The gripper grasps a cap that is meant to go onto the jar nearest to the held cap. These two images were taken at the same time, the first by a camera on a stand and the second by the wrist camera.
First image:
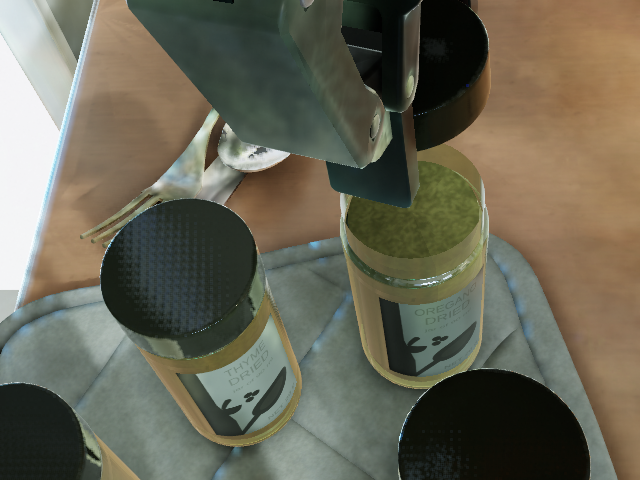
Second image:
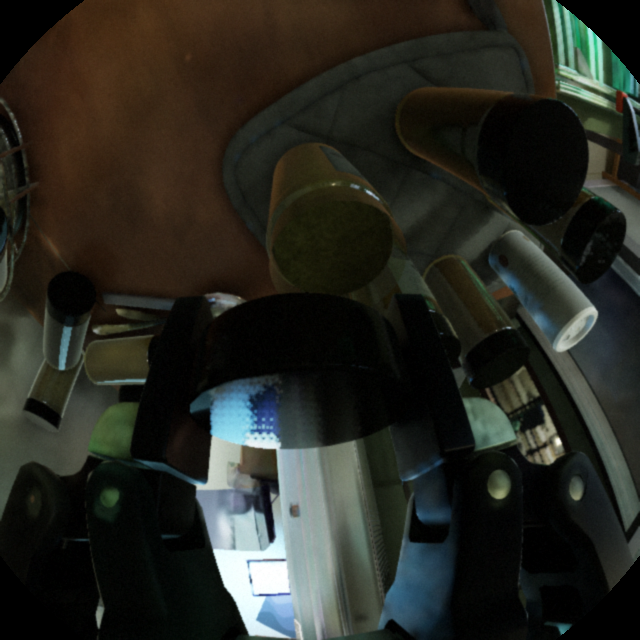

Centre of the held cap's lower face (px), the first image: [404, 87]
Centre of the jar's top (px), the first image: [412, 213]
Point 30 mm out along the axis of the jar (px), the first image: [408, 149]
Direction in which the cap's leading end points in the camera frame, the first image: [0.18, 0.55, 0.82]
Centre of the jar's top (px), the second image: [335, 250]
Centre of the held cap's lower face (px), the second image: [298, 364]
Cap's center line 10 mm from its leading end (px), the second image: [300, 407]
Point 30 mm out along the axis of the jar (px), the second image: [355, 319]
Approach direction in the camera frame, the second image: [-0.11, -0.71, 0.69]
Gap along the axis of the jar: 37.4 mm
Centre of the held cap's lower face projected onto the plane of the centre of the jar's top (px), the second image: [292, 266]
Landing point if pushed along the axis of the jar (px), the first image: [410, 172]
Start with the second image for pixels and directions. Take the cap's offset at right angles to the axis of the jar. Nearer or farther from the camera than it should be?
farther
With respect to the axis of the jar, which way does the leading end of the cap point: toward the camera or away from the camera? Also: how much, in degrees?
Toward, 4°
